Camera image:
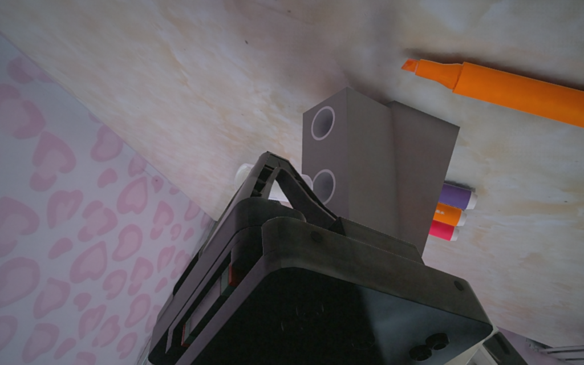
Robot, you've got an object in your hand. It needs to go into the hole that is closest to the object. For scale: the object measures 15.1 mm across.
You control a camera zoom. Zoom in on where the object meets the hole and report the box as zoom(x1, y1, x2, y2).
zoom(210, 130, 370, 290)
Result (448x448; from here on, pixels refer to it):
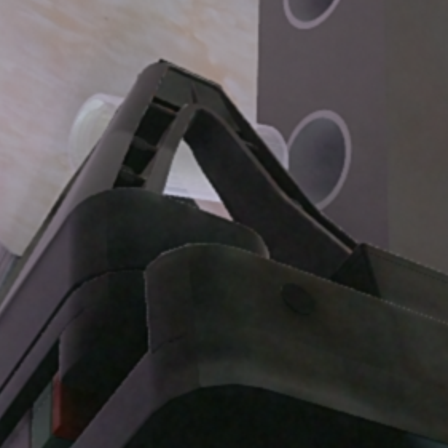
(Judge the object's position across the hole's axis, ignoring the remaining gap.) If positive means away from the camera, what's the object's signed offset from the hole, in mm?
-2.4 mm
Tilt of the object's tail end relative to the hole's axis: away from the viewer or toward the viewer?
Toward
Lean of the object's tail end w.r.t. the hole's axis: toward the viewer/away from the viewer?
Toward
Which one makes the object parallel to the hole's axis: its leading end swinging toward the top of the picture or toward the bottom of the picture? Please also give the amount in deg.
Down, 4°
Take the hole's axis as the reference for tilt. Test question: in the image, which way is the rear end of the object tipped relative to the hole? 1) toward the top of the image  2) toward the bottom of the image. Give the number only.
2
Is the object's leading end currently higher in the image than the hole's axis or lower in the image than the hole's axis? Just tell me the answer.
Lower
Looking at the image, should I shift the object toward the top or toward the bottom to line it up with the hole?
Shift it toward the top of the image.
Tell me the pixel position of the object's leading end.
x=261, y=166
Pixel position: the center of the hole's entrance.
x=314, y=161
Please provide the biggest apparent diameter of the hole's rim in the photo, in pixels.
90 px
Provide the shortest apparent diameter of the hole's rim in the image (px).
57 px
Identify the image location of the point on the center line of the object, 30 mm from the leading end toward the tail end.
x=124, y=144
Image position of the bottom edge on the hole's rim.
x=302, y=204
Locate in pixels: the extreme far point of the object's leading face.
x=236, y=159
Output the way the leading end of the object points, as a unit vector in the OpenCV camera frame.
[0.78, 0.13, 0.62]
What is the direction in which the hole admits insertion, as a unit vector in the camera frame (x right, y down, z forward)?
[0.80, 0.22, 0.56]
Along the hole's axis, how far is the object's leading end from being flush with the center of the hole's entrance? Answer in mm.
13.8 mm
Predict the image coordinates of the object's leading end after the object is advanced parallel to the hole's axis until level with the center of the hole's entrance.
x=317, y=181
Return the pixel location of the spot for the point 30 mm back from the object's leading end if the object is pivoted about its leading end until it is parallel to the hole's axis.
x=121, y=129
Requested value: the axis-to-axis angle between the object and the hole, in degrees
6°
